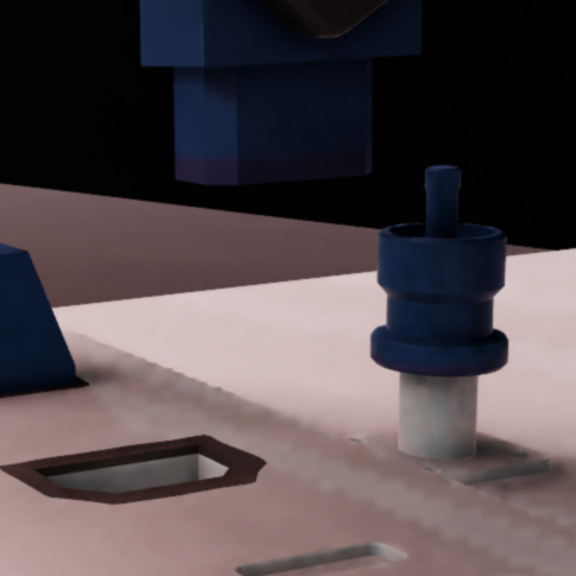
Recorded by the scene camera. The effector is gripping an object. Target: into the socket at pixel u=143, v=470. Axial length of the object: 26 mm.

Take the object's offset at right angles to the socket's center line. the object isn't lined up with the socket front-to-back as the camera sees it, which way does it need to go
back, away from the camera

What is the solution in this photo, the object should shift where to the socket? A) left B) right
A

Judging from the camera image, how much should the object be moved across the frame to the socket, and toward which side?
12.2 mm toward the left

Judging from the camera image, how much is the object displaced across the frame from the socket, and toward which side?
12.2 mm toward the right
